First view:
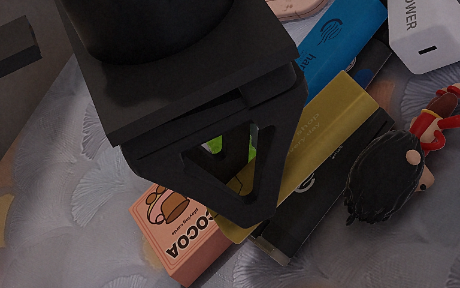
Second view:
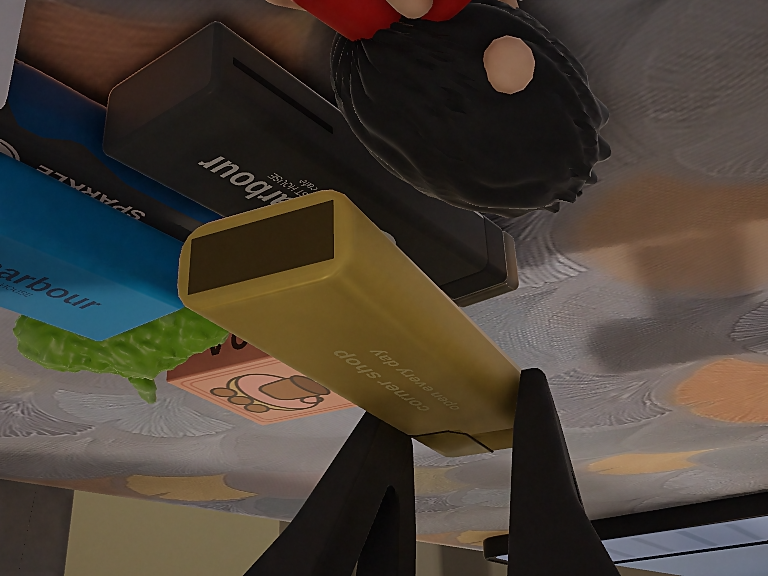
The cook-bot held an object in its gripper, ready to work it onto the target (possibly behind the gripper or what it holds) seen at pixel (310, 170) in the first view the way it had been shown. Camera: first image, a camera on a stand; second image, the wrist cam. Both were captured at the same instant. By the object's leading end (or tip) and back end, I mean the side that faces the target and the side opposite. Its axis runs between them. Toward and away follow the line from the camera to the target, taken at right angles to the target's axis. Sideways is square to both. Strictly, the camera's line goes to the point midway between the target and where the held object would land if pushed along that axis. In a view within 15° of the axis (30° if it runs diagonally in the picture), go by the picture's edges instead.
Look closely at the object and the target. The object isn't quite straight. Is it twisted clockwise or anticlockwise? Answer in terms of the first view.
clockwise
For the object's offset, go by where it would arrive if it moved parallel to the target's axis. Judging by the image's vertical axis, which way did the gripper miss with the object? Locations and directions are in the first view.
Down
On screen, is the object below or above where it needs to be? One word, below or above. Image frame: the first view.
below
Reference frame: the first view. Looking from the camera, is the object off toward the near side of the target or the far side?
Near side
